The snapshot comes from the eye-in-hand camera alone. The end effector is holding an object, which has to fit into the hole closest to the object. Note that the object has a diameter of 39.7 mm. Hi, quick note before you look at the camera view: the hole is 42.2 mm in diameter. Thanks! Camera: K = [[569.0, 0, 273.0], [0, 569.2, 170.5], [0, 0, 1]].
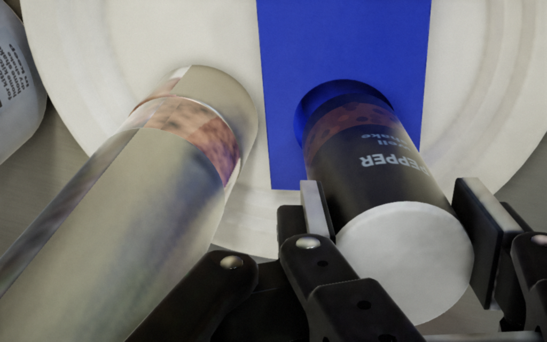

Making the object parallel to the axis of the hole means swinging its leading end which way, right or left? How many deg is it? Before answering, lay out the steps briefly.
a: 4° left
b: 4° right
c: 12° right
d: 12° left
Leading end at (351, 139)
50 mm back along its center line: (374, 202)
If it were straight, that would be at (340, 214)
The difference has a component of 31.3 px right
At about 3.13 px/mm, that's 31.3 / 3.13 = 10.0 mm
Its rear end leans asin(10.0 / 50) = 12° that way, so its leading end points left
Answer: c

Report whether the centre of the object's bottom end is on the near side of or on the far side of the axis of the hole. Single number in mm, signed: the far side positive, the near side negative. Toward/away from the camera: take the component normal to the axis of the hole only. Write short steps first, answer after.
Leading end at (351, 139), hole at (344, 127)
Gap along the axis ≈ 7.4 mm
Pushed straight in, it lands at (352, 130)
Its miss has a component of 2.5 px to the far side
Scale that way ≈ 2.16 px/mm
Offset = 2.5 / 2.16 = 1.2 mm
Answer: 1.2

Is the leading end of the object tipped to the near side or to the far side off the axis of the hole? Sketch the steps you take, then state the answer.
Leading end at (351, 139)
50 mm back along its center line: (374, 202)
If it were straight, that would be at (340, 214)
The difference has a component of 14.6 px to the near side
At about 2.51 px/mm, that's 14.6 / 2.51 = 5.8 mm
Its rear end leans asin(5.8 / 50) = 7° that way, so its leading end points to the far side
Answer: far side

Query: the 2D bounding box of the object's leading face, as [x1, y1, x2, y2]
[301, 92, 400, 183]

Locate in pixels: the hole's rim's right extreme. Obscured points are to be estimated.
(396, 134)

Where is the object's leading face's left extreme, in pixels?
(301, 136)

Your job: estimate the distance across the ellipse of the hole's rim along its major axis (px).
104

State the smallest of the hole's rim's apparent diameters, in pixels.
91

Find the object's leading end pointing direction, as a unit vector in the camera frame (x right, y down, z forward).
[-0.03, -0.45, 0.89]

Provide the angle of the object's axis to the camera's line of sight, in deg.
25

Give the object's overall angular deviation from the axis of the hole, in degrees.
13
